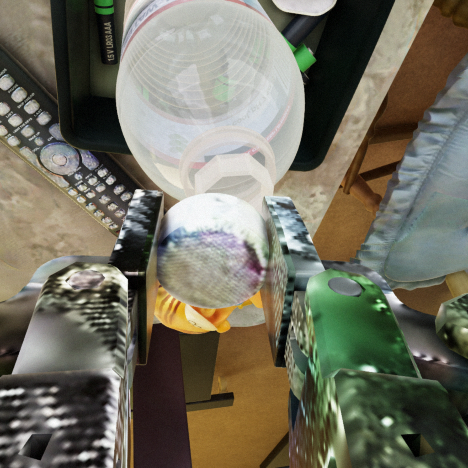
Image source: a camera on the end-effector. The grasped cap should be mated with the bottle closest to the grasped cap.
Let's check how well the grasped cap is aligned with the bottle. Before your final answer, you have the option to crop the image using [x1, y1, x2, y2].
[60, 110, 320, 370]
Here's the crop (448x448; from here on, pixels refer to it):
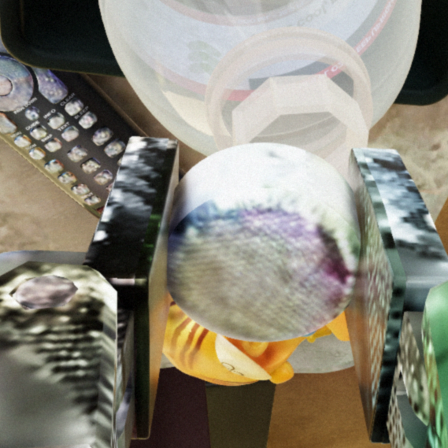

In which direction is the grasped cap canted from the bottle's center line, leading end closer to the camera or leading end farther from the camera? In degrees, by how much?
9.8° farther

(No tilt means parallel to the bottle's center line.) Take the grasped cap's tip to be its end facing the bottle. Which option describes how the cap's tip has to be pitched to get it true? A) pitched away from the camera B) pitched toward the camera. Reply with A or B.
B

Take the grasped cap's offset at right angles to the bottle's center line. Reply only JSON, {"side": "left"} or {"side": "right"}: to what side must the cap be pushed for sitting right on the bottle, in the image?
{"side": "right"}

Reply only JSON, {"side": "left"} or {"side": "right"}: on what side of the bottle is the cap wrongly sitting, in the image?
{"side": "left"}

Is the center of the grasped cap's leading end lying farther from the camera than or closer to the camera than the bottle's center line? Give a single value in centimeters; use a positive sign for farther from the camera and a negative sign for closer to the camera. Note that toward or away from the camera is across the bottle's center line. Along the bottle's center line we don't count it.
-0.16

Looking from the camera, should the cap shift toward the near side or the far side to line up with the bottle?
Far side
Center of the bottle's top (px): [302, 158]
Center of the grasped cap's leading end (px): [264, 225]
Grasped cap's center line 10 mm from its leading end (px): [263, 271]
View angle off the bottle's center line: 41.5°
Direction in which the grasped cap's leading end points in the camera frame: [-0.04, -0.59, 0.81]
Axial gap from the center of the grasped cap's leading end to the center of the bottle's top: 1.37 cm
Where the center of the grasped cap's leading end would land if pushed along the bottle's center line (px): [252, 161]
